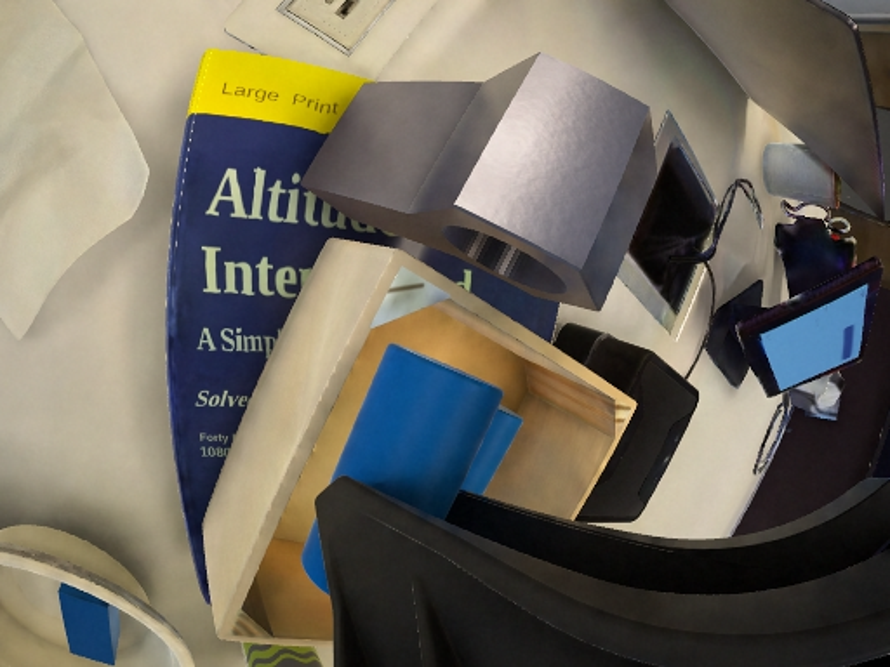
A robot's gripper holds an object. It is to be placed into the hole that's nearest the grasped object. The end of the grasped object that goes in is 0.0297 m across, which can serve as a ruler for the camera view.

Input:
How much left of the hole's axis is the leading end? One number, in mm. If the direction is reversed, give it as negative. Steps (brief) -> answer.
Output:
Leading end at (447, 365), hole at (503, 261)
Gap along the axis ≈ 28.3 mm
Pushed straight in, it lands at (502, 258)
Its miss has a component of 2.6 px left
Scale that way ≈ 4.19 px/mm
Offset = 2.6 / 4.19 = 0.6 mm
Final answer: +0.6
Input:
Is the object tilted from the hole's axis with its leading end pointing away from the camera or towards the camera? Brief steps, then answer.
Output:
If it were straight, the object would be seen about 94° from end-on
It's seen about 92° from end-on
Its back end leans 94 - 92 = 2° towards the camera, so its leading end points away from the camera
Final answer: Away
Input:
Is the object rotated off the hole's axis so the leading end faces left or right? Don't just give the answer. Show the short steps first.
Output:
Leading end at (447, 365)
30 mm back along its center line: (397, 479)
If it were straight, that would be at (390, 474)
The difference has a component of 8.6 px right
At about 4.16 px/mm, that's 8.6 / 4.16 = 2.1 mm
Its back end leans asin(2.1 / 30) = 4° that way, so its leading end points left
Final answer: Left
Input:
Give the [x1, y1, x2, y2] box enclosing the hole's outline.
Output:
[442, 225, 567, 294]
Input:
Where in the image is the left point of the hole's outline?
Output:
(441, 230)
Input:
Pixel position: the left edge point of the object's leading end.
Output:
(389, 340)
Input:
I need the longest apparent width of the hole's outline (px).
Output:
138 px
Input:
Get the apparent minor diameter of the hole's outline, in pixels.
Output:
31 px
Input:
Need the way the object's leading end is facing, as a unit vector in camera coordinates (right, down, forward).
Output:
[0.39, -0.92, 0.04]
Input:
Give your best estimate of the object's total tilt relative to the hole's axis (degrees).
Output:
4°
